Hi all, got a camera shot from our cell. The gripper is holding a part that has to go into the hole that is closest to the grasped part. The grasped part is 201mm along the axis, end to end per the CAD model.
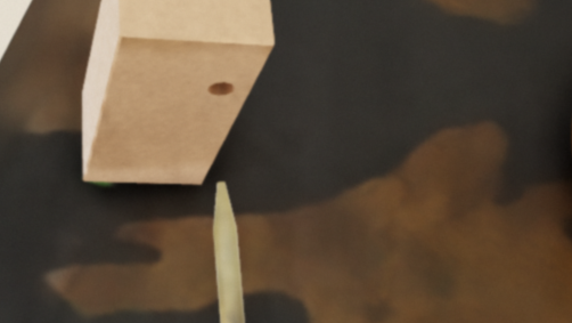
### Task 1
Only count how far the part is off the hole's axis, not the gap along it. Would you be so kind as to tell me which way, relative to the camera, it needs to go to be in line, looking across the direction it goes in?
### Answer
Away from the camera
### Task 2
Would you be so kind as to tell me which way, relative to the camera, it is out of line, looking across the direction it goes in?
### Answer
Toward the camera
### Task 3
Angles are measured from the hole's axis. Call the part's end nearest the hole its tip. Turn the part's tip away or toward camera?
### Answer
away
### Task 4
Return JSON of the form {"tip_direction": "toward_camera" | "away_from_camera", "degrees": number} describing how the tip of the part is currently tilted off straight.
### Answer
{"tip_direction": "toward_camera", "degrees": 12.7}
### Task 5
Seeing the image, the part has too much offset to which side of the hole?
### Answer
The left
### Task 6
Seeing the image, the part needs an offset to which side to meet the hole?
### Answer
The right
